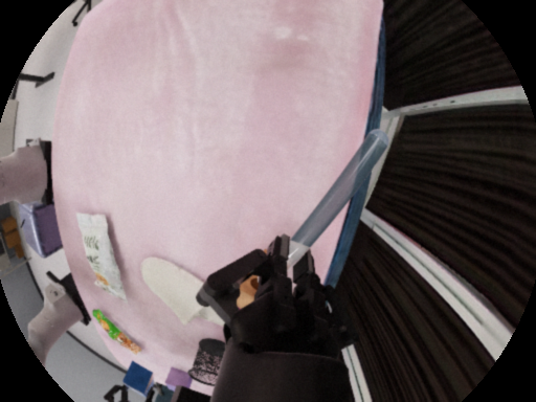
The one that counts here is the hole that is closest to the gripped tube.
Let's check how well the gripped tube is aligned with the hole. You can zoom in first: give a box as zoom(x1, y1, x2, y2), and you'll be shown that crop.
zoom(220, 190, 330, 300)
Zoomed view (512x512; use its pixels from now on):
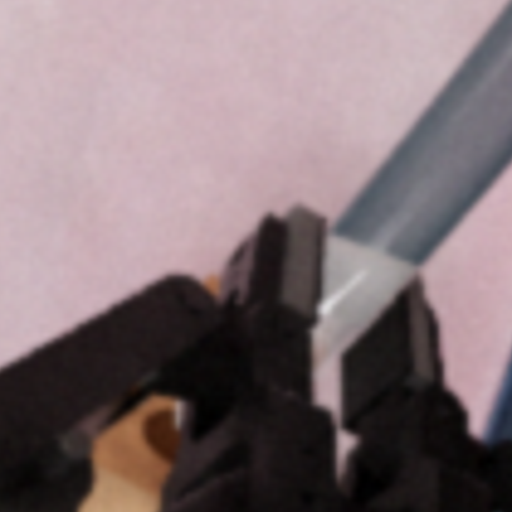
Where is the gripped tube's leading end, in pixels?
(211, 428)
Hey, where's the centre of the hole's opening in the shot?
(189, 439)
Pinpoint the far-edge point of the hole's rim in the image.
(201, 413)
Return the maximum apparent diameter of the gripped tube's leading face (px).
85 px
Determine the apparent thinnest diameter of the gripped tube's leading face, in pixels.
53 px
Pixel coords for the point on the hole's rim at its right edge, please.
(235, 457)
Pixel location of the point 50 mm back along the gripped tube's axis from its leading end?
(333, 294)
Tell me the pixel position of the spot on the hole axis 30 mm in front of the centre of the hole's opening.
(229, 344)
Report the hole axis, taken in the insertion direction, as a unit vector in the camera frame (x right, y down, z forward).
[-0.32, 0.92, 0.24]
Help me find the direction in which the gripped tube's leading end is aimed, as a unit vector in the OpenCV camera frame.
[-0.53, 0.78, 0.33]
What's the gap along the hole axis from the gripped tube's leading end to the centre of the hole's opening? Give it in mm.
3.7 mm
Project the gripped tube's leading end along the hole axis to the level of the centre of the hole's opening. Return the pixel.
(206, 439)
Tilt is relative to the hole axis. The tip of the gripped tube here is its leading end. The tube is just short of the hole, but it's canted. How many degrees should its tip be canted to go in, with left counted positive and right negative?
-15°
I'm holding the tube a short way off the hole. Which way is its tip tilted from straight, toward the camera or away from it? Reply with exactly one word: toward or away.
away
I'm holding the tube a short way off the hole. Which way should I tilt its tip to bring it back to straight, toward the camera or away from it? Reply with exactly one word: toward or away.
toward
